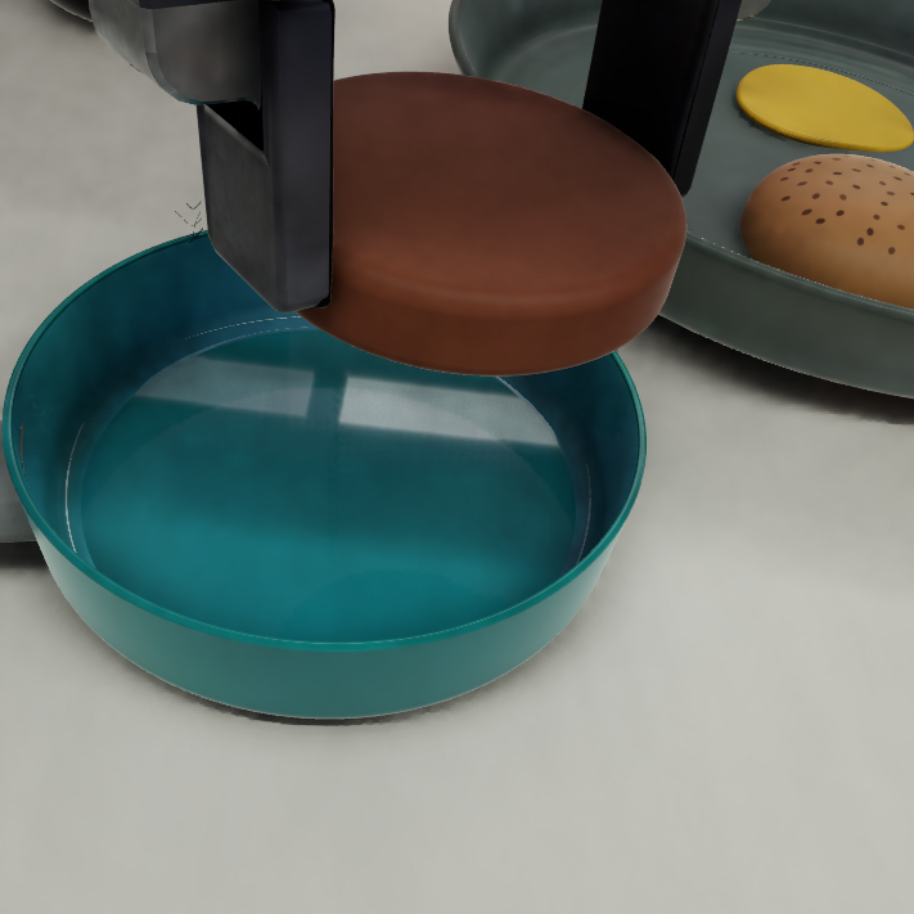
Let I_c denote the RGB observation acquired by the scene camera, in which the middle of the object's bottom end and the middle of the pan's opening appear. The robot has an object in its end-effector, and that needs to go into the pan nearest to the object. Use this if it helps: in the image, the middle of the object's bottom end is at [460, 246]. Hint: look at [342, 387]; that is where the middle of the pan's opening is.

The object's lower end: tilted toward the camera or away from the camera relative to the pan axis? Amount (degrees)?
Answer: away, 0.4°

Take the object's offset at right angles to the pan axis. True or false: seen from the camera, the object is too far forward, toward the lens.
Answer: True

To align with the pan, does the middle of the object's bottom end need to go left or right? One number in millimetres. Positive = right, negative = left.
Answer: -17.5

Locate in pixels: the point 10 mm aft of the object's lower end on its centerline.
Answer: [469, 188]

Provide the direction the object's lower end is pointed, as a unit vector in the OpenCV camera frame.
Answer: [-0.15, 0.68, 0.72]

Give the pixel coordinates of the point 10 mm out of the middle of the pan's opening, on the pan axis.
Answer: [344, 344]

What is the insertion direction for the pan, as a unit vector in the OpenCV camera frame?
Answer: [-0.14, 0.68, 0.72]

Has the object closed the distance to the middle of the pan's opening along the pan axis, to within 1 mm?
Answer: no

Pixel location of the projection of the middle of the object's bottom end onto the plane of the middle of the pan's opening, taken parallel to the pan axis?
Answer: [437, 413]
